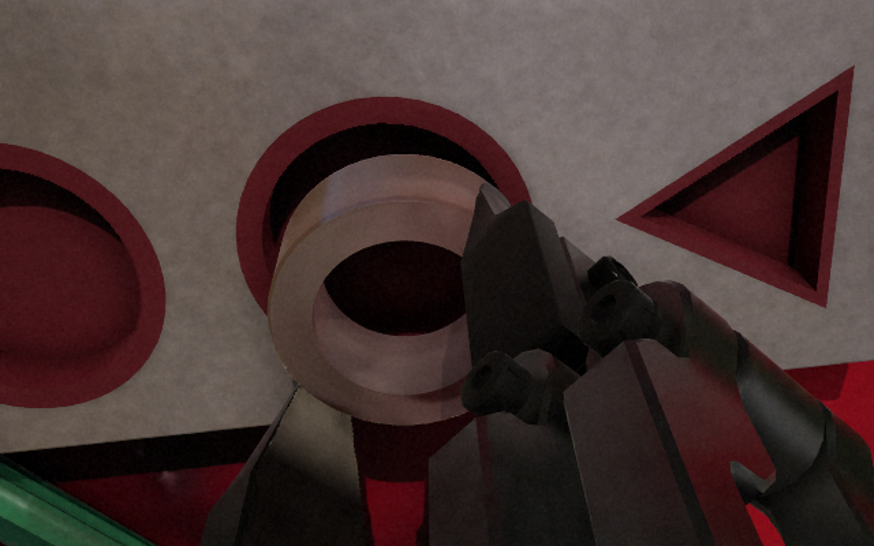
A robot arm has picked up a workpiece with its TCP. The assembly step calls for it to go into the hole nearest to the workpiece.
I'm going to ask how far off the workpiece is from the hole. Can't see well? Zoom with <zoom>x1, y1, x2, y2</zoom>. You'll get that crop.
<zoom>110, 0, 620, 510</zoom>
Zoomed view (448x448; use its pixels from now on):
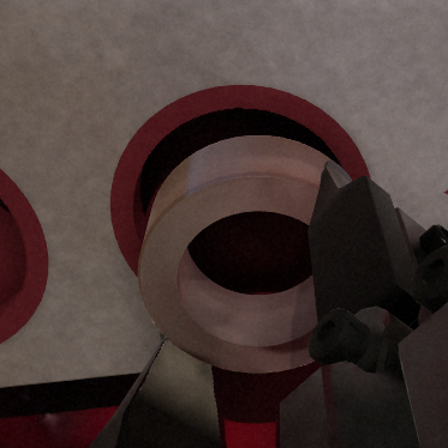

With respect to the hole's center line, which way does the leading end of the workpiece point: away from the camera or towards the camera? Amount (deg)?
4° towards

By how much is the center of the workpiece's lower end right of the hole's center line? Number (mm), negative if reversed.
3

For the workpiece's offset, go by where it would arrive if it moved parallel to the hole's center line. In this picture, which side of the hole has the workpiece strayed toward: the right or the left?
It has strayed toward the right.

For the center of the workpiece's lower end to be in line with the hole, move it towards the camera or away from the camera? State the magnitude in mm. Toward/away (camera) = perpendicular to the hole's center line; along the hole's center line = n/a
2 mm towards

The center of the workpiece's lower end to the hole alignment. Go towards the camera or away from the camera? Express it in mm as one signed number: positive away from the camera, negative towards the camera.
-2
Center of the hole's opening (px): (243, 214)
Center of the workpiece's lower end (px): (258, 235)
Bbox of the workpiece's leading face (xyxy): [149, 134, 366, 321]
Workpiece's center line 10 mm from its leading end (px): (258, 262)
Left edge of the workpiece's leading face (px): (149, 233)
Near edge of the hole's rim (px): (244, 108)
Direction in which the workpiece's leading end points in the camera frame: [-0.04, -0.51, 0.86]
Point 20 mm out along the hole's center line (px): (241, 261)

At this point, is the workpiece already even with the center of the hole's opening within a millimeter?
No
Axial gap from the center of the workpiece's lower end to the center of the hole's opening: 6 mm
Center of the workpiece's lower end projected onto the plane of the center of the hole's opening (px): (258, 222)
